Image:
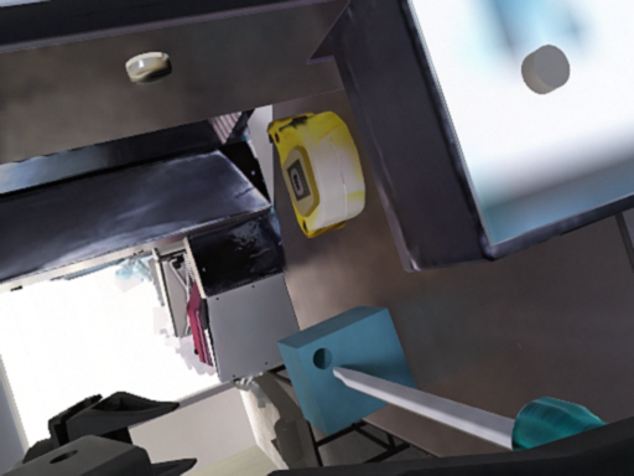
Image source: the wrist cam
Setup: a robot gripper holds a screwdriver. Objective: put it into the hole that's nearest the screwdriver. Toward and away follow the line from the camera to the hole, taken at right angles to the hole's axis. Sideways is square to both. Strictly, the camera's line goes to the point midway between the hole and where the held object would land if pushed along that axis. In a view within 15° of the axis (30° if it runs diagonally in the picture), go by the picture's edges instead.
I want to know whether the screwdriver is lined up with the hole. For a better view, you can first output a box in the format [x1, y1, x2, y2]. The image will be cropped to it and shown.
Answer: [270, 320, 400, 450]
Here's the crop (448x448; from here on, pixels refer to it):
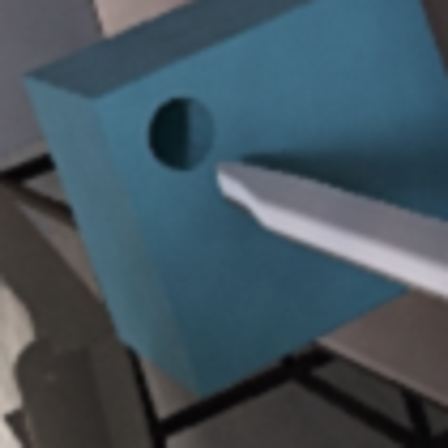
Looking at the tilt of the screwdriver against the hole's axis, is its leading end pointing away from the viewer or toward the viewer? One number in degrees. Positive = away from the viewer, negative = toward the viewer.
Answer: -1
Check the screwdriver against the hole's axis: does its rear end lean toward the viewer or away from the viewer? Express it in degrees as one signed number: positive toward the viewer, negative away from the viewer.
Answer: -1
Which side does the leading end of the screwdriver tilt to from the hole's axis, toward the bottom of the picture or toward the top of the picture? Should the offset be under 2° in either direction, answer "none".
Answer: none
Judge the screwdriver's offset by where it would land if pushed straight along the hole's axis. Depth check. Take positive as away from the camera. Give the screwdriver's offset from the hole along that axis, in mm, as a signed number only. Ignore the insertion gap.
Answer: +6.8
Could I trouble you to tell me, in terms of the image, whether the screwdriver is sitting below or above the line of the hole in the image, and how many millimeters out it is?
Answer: Below, 4.2 mm
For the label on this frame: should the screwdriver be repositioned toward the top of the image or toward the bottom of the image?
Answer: Top
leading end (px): (222, 182)
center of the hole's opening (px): (181, 134)
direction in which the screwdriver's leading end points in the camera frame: [-0.34, 0.09, 0.94]
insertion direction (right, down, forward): [-0.33, 0.09, 0.94]
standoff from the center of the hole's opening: 0.0031 m
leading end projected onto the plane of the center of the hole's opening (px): (214, 179)
